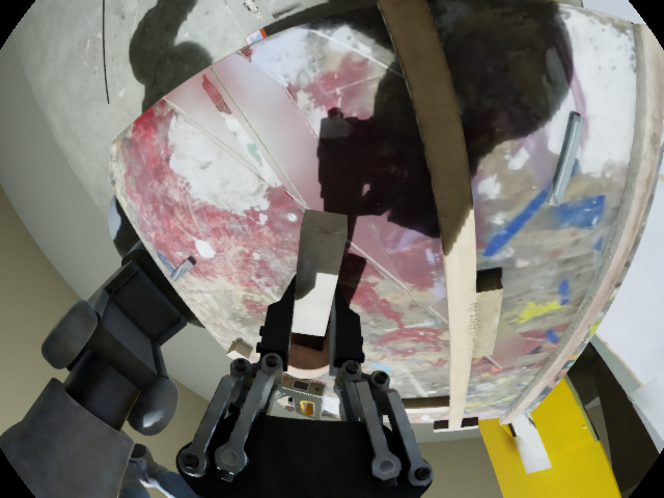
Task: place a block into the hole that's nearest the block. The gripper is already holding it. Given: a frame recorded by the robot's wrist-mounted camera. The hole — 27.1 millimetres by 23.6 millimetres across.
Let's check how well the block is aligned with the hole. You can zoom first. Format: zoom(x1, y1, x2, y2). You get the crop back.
zoom(200, 210, 390, 400)
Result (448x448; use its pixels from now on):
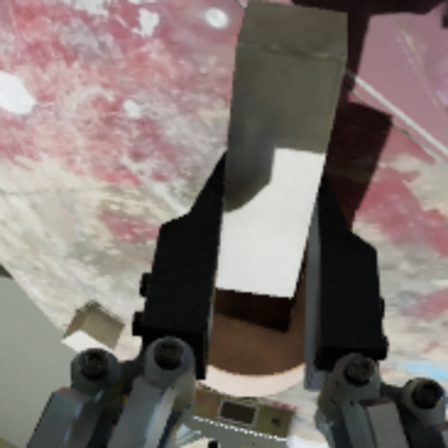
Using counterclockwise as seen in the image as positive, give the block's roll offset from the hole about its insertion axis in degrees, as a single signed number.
9
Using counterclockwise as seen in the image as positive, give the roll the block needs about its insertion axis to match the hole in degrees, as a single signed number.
-9
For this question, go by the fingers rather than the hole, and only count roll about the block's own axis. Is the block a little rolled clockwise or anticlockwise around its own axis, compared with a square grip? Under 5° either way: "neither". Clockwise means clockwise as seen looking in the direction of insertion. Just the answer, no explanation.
neither
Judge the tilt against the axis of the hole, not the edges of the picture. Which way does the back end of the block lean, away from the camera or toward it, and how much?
Away from the camera, 16 degrees.
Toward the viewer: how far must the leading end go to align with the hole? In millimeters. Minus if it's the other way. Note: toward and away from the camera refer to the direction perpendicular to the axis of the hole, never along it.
4.5
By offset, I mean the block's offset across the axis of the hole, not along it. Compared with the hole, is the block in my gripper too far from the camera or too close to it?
It's too far from the camera.
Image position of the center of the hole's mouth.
(253, 285)
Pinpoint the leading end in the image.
(257, 267)
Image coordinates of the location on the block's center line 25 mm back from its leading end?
(265, 212)
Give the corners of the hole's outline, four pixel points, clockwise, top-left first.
(222, 239), (306, 263), (287, 333), (198, 307)
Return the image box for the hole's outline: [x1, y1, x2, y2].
[198, 239, 306, 333]
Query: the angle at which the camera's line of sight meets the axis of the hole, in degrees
20
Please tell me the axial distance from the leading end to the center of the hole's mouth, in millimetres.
4.1
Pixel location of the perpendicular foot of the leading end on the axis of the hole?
(254, 281)
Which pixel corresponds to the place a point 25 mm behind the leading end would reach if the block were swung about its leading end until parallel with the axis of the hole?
(263, 234)
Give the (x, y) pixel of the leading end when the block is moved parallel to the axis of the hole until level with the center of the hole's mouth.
(256, 272)
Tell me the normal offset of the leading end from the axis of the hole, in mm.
4.5
